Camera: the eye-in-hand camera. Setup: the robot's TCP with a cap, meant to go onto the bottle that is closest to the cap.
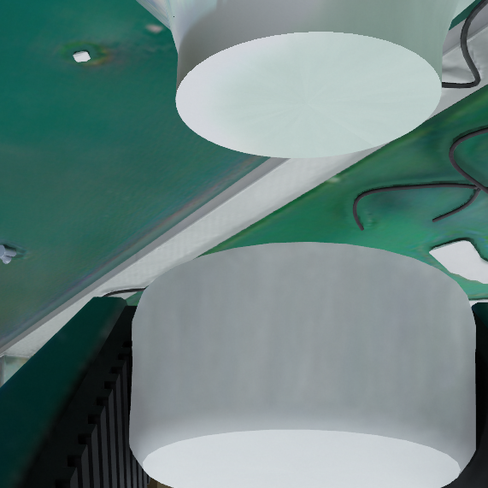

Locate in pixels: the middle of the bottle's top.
(306, 103)
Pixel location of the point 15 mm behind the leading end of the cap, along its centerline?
(299, 454)
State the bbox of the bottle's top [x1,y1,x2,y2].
[176, 31, 440, 157]
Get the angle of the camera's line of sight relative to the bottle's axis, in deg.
64°
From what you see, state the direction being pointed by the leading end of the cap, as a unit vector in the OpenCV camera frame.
[0.04, -0.96, 0.27]
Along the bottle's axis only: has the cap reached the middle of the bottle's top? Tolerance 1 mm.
no
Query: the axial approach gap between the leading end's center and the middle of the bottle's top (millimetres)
26.1 mm
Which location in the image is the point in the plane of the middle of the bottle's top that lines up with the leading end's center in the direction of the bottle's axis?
(300, 88)
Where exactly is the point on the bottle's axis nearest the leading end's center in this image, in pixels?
(307, 327)
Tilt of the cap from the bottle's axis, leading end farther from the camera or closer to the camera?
farther
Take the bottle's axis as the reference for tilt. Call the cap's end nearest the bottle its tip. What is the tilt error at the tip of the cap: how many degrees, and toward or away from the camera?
9° away from the camera
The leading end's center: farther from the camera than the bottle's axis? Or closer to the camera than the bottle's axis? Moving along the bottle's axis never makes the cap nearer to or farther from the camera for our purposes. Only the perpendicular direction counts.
closer
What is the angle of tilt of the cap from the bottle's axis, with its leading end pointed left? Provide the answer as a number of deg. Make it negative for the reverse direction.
-1
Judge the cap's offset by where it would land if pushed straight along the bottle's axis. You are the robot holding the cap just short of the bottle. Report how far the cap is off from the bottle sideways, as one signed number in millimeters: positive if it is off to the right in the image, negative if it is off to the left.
-0.7 mm
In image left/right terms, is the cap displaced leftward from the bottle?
Yes
